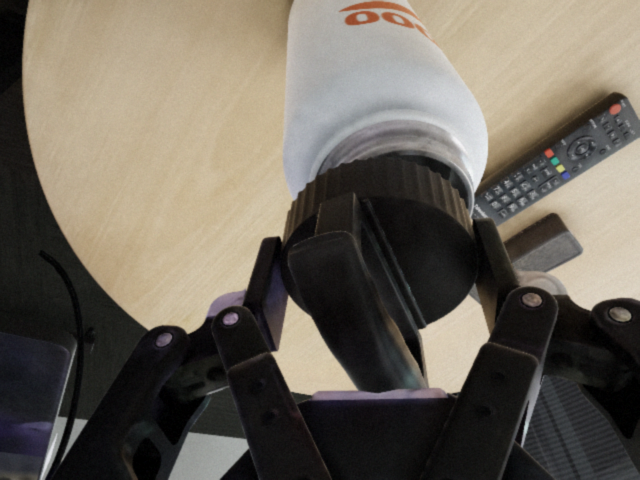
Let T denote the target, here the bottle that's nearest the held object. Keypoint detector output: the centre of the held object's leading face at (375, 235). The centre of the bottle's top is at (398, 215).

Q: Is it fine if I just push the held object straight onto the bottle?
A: Not yet. Tilt the held object's tail end 6 deg right, pivoting on its leading end. Shift the held object 10.2 mm right and 1.2 mm toward the camera. Then guide it straight on.
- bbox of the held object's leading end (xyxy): [285, 156, 468, 295]
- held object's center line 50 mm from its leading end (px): (380, 346)
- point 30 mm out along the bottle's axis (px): (414, 271)
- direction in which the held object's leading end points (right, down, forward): [0.06, -0.67, 0.74]
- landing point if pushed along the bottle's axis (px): (373, 224)
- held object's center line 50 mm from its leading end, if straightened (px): (398, 345)
